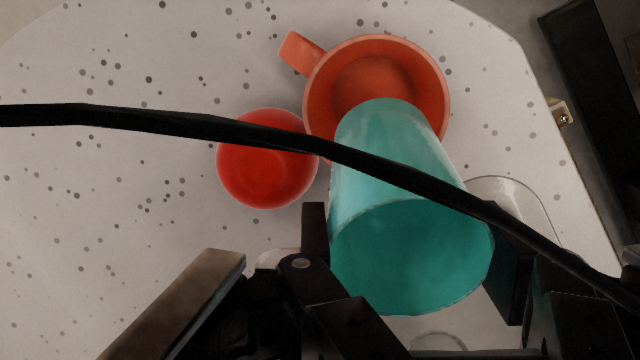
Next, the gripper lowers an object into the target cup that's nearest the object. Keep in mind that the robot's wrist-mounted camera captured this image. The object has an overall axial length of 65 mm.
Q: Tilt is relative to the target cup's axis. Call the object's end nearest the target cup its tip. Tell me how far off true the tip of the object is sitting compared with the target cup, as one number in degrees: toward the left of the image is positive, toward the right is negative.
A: 5°
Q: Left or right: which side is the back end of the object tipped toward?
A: Right
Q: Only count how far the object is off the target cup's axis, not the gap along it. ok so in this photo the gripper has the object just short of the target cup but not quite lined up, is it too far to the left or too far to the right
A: too far to the right
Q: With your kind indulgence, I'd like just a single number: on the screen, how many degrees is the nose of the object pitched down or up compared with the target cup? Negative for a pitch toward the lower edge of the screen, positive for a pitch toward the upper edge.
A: +22°
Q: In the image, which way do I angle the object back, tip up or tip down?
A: Tip down
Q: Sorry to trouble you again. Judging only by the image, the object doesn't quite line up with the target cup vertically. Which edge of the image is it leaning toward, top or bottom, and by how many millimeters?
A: Bottom, 10.2 mm
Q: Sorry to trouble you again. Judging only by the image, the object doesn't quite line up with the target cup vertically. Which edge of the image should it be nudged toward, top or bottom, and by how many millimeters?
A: Top, 10.2 mm
